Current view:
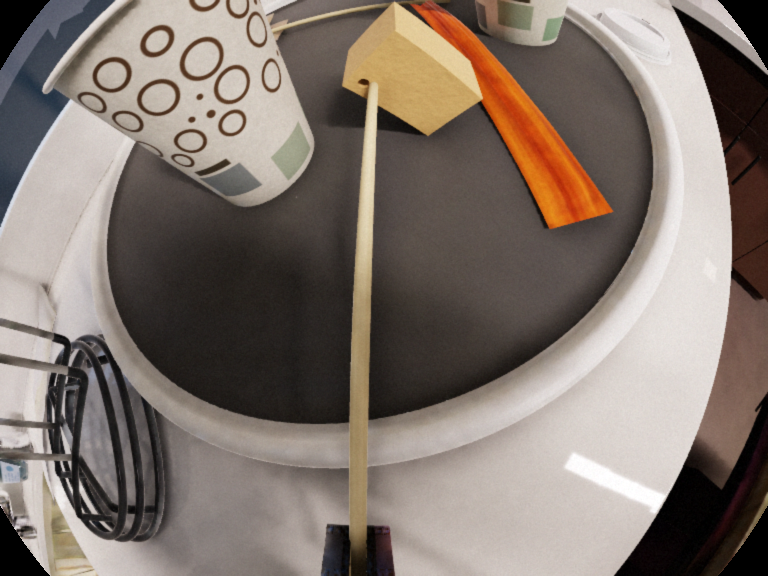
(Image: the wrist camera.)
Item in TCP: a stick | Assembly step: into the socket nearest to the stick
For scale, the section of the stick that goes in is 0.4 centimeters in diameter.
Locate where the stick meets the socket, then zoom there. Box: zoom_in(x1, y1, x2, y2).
zoom_in(330, 40, 430, 140)
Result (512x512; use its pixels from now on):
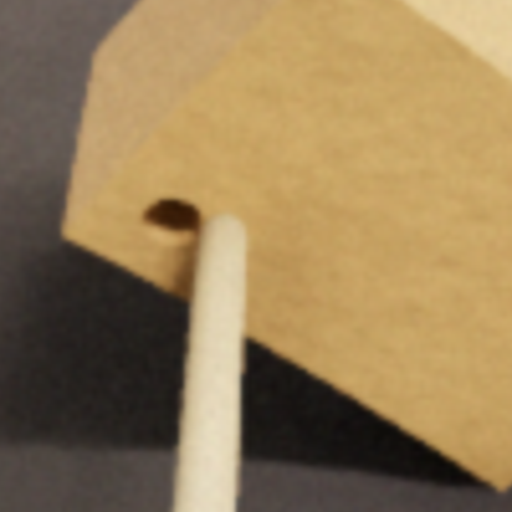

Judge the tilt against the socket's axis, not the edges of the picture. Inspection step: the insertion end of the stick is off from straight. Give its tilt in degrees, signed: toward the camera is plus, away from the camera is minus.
2°

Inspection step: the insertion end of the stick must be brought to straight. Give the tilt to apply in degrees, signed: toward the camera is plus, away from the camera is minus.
-2°

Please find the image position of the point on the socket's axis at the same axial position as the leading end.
(171, 224)

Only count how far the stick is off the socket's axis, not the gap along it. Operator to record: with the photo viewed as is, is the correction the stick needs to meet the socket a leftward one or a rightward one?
Leftward

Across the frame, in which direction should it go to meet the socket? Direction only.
left

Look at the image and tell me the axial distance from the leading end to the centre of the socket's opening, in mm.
0.3 mm

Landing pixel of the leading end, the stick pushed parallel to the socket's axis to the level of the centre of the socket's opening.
(223, 222)

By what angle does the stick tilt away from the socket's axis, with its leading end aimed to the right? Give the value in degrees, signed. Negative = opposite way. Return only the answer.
+1

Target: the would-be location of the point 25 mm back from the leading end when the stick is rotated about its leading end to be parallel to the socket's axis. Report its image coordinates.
(213, 427)

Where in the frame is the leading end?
(223, 224)
